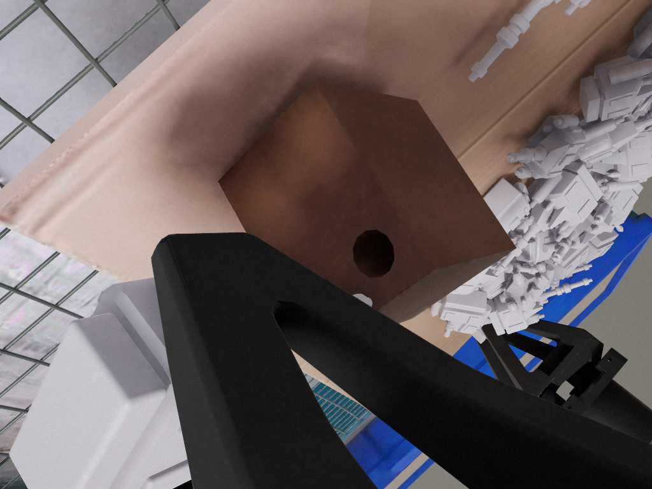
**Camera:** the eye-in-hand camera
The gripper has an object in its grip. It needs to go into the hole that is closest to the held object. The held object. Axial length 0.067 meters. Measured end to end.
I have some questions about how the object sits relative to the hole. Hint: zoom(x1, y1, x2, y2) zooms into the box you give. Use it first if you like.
zoom(280, 200, 490, 410)
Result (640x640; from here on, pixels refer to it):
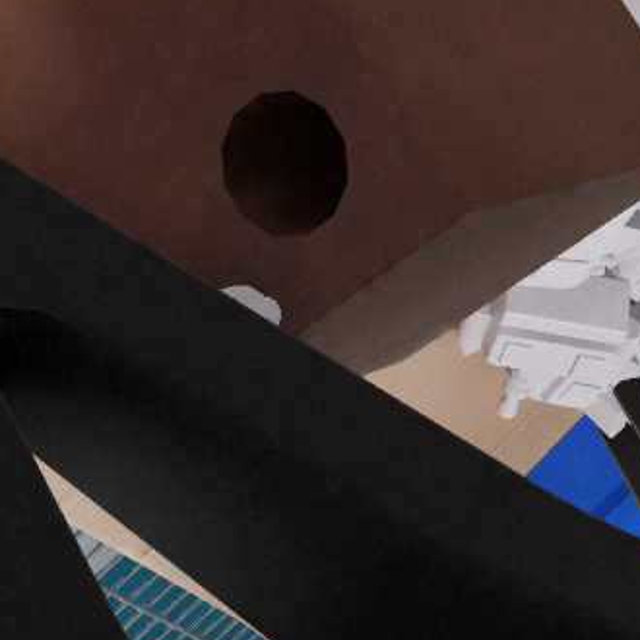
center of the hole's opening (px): (283, 164)
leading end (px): (266, 313)
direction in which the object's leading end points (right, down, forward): [0.59, -0.09, 0.80]
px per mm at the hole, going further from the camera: 12.5
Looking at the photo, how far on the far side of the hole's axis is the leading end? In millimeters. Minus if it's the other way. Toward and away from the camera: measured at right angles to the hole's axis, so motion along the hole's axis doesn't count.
-2.7
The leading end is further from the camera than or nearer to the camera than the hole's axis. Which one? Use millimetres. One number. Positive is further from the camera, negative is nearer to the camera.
-2.7
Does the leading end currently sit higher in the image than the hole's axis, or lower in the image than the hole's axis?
lower
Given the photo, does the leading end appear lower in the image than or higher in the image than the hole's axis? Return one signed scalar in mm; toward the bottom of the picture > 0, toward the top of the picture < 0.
9.3
